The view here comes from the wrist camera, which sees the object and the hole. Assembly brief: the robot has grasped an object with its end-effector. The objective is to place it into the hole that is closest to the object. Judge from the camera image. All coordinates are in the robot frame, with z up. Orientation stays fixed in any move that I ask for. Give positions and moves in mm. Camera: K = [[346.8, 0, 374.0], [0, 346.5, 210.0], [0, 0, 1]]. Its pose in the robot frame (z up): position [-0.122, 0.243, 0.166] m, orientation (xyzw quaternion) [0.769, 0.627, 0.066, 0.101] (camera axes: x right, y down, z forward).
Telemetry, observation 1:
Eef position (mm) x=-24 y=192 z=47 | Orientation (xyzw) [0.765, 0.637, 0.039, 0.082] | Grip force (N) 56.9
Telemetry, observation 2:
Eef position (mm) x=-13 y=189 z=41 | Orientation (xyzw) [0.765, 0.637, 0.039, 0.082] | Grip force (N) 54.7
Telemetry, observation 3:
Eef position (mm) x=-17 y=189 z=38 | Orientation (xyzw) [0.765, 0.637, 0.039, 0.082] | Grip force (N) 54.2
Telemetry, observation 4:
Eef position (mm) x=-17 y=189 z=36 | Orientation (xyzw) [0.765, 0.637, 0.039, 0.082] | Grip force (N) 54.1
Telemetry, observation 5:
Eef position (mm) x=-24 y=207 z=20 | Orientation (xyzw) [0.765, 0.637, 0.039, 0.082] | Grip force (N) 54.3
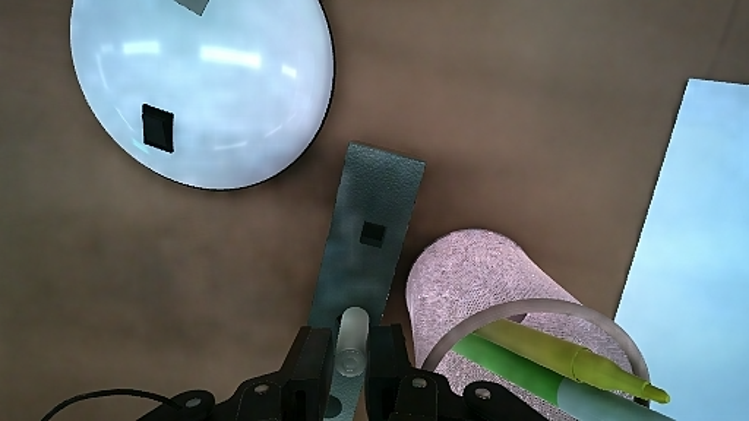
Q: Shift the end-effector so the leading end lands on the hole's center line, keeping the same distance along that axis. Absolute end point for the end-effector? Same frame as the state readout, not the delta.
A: x=-18 y=202 z=20
